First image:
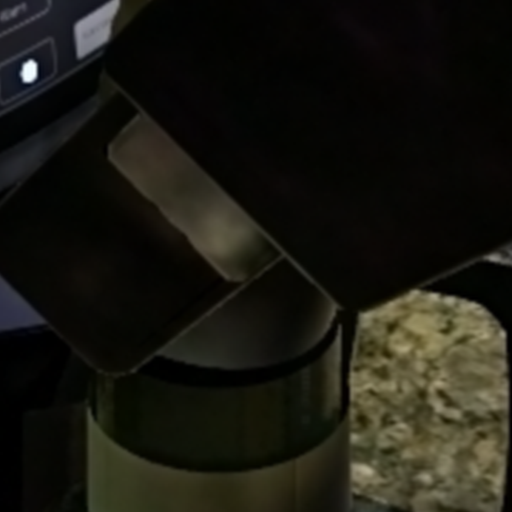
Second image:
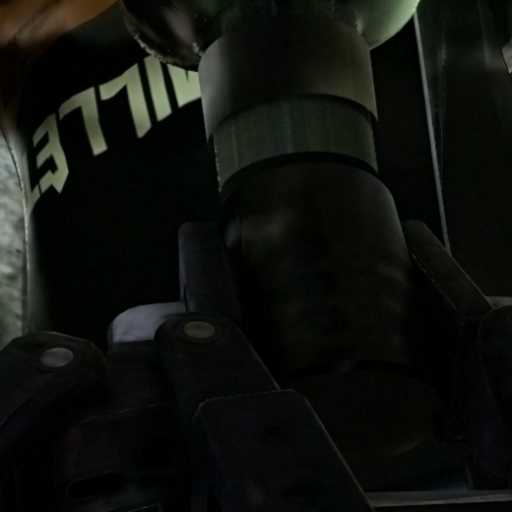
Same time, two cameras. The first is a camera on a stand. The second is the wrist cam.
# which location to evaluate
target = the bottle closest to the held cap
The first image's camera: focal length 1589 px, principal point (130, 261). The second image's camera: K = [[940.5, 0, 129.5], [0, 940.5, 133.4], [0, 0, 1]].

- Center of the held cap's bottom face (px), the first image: (200, 275)
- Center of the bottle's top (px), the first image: (217, 315)
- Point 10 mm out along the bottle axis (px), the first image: (216, 239)
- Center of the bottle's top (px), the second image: (298, 190)
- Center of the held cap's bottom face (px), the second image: (304, 222)
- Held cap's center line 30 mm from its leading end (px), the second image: (333, 377)
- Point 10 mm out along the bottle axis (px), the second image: (305, 243)
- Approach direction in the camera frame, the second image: [-0.02, -0.86, 0.51]
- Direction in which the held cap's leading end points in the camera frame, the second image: [-0.01, -0.71, 0.71]
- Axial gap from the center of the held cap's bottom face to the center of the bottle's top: 5 mm
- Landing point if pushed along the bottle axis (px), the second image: (301, 195)
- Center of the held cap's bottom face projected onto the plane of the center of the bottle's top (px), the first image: (200, 315)
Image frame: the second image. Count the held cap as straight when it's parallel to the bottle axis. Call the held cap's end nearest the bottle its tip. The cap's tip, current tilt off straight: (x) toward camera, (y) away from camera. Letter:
y
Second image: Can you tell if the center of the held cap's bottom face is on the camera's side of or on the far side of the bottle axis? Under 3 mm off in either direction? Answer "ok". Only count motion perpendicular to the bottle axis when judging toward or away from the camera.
ok
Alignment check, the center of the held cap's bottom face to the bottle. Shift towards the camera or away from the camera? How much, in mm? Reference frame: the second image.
Towards, 2 mm
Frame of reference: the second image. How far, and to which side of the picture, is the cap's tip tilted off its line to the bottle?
3° to the left
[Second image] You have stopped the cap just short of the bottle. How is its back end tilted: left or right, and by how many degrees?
Right, 3°
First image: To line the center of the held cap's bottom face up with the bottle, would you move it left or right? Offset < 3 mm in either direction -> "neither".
neither
